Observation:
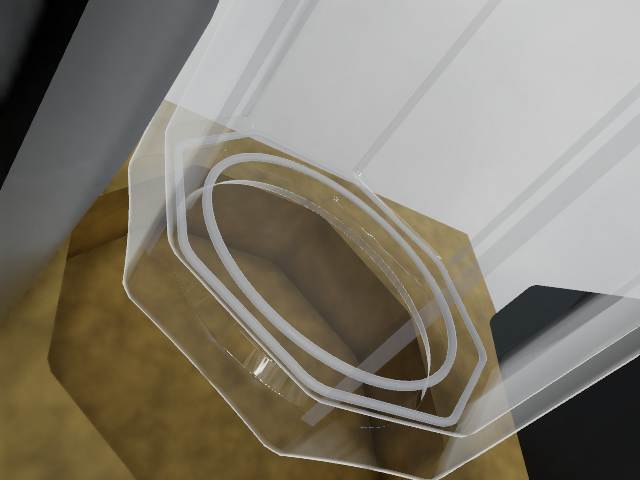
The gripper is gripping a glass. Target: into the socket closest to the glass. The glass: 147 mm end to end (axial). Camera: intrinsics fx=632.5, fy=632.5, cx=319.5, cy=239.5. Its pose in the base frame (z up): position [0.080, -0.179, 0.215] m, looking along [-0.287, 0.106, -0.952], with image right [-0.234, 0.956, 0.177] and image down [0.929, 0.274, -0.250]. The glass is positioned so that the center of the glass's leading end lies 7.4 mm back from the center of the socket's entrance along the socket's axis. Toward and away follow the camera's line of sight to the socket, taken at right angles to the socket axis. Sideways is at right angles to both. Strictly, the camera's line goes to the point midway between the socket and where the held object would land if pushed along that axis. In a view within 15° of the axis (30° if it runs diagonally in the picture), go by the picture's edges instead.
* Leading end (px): [310, 290]
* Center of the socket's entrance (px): [274, 333]
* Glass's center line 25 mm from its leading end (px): [405, 183]
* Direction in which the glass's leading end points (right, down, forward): [-0.58, 0.67, 0.46]
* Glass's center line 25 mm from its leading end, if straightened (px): [406, 196]
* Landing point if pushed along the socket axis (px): [286, 314]
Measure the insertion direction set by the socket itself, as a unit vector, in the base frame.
[0.52, -0.32, -0.79]
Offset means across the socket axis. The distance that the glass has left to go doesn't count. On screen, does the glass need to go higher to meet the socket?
No
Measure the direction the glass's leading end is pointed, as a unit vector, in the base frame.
[0.63, -0.32, -0.71]
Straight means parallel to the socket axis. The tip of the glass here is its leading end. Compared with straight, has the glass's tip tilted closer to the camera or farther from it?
Closer to the camera.
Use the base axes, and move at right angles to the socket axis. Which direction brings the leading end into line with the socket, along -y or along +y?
-y
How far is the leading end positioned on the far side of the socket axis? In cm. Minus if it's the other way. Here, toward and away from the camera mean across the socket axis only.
0.56
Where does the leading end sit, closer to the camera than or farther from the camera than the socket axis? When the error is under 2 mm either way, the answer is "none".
Farther
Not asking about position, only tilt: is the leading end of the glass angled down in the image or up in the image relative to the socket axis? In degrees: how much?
3 degrees down
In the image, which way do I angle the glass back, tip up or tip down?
Tip up
